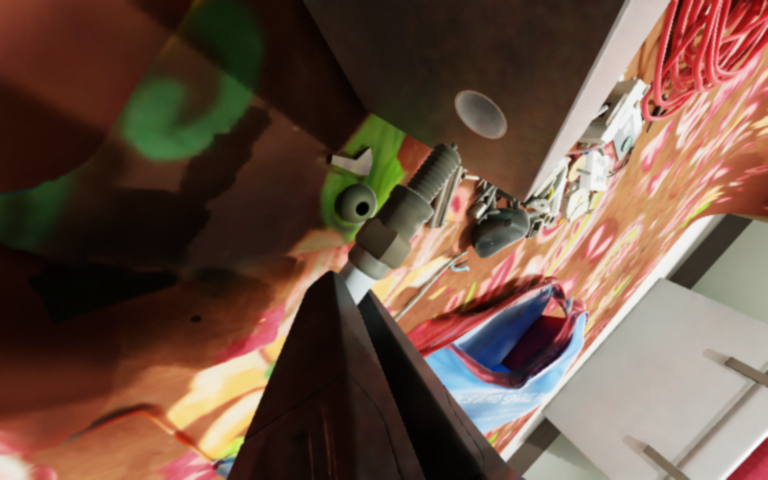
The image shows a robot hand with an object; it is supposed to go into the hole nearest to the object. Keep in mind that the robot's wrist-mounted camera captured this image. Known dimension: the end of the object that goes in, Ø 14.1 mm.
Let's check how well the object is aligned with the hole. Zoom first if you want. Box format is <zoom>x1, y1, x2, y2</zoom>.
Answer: <zoom>270, 70, 540, 340</zoom>
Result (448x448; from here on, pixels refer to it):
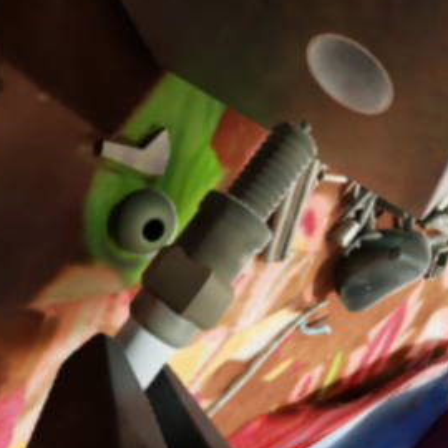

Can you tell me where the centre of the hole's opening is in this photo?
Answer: (347, 76)

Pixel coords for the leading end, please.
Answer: (307, 124)

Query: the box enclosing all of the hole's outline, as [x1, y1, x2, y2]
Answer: [310, 37, 388, 110]

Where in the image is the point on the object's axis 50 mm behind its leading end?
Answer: (142, 347)

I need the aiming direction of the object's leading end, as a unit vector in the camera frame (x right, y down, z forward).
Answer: [0.59, -0.81, 0.01]

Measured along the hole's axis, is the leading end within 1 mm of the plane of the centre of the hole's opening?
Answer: No

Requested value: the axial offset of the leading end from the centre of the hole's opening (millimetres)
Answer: 8 mm

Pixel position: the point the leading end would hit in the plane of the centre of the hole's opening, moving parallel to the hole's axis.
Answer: (335, 89)

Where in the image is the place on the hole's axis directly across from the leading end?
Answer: (316, 114)

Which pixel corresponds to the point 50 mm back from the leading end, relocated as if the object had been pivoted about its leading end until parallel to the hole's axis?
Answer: (132, 335)

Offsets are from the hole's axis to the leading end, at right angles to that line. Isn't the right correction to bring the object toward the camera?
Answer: Yes

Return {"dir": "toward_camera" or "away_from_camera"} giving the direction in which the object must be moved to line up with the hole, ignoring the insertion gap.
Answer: {"dir": "toward_camera"}

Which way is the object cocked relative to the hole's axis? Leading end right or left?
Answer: Left

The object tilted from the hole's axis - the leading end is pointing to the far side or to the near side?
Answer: Far side

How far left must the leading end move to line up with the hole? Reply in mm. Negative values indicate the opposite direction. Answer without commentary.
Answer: 0

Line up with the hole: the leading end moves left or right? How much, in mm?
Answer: 0 mm
